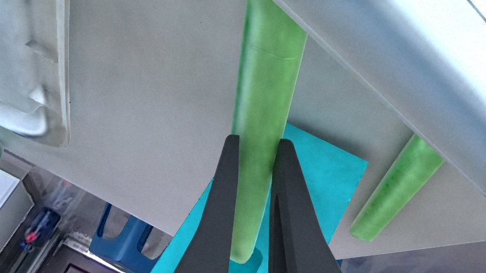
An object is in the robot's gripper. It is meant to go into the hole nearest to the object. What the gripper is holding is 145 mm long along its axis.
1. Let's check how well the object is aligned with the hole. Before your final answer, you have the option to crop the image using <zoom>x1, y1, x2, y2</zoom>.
<zoom>170, 153, 290, 273</zoom>
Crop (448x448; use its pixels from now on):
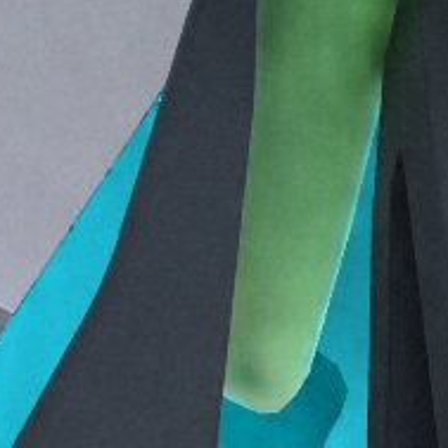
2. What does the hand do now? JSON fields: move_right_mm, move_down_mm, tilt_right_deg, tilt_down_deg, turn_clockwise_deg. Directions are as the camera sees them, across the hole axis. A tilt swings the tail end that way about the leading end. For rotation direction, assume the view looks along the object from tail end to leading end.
{"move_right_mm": 1.5, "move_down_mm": 0.2, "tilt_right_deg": -6, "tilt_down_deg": 13, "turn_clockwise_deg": 0}
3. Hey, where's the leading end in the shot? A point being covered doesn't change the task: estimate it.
(244, 371)
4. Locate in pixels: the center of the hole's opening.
(258, 389)
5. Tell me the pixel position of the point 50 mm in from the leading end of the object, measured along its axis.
(291, 106)
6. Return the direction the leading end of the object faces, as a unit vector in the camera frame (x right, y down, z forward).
[-0.10, 0.67, 0.74]
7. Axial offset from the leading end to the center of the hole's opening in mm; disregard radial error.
Can't tell exactly when looking along the axis: about 4 to 25 mm. A look from the side would settle it.
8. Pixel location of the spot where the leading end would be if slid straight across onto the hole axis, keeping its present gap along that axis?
(257, 372)
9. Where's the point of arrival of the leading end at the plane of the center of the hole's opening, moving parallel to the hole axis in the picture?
(245, 388)
